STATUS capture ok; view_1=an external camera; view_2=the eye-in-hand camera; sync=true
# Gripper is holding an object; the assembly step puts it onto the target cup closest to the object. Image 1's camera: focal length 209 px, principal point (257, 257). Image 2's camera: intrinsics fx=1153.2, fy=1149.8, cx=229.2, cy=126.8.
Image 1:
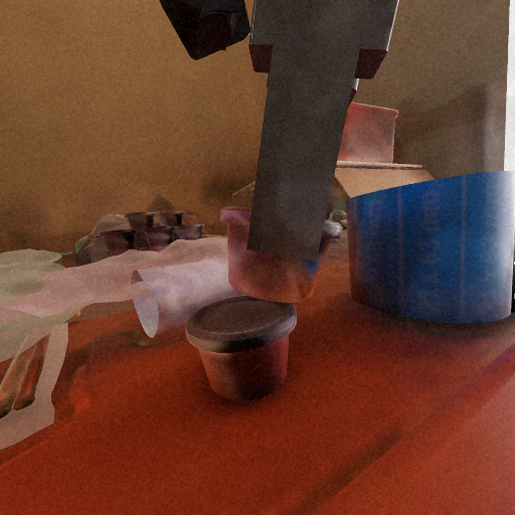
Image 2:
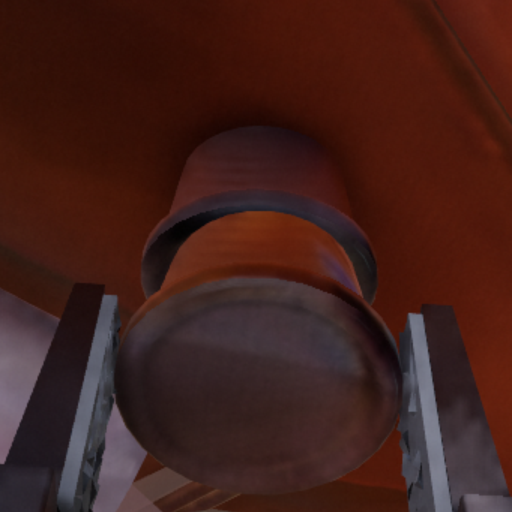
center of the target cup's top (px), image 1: (241, 310)
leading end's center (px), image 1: (269, 287)
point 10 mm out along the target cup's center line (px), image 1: (238, 284)
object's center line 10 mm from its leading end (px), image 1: (273, 261)
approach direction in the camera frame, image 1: [0.10, 0.99, 0.12]
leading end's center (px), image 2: (262, 284)
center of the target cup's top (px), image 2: (258, 288)
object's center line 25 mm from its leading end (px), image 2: (257, 393)
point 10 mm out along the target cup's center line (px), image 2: (256, 336)
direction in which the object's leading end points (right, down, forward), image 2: [0.05, -0.50, 0.86]
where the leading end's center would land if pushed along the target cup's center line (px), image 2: (263, 245)
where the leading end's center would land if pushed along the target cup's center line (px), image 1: (271, 309)
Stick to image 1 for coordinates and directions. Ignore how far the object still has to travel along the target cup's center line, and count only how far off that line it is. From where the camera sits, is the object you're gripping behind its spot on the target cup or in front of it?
In front
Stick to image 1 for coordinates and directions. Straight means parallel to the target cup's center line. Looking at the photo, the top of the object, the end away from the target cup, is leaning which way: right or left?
right
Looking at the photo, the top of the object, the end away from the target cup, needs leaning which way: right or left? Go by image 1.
left
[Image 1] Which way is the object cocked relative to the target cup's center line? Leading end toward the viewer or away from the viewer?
away
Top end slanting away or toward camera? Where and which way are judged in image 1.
toward
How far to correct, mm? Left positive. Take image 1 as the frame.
11.3 mm
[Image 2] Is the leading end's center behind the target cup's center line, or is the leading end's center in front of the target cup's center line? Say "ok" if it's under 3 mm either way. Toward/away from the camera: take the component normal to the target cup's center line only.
in front
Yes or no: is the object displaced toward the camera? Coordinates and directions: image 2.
Yes
